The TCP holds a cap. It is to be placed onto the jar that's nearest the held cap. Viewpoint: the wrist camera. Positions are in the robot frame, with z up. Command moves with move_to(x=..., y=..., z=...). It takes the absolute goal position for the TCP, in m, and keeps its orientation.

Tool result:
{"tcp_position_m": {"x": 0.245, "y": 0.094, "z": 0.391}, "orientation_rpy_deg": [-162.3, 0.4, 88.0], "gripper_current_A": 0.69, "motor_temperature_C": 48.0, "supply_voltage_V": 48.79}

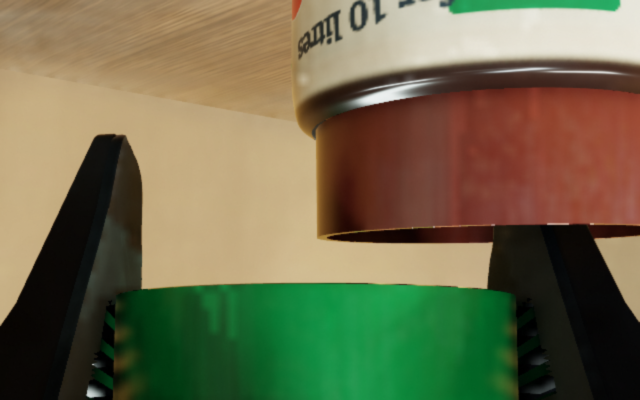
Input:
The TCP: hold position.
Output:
move_to(x=0.245, y=0.094, z=0.391)
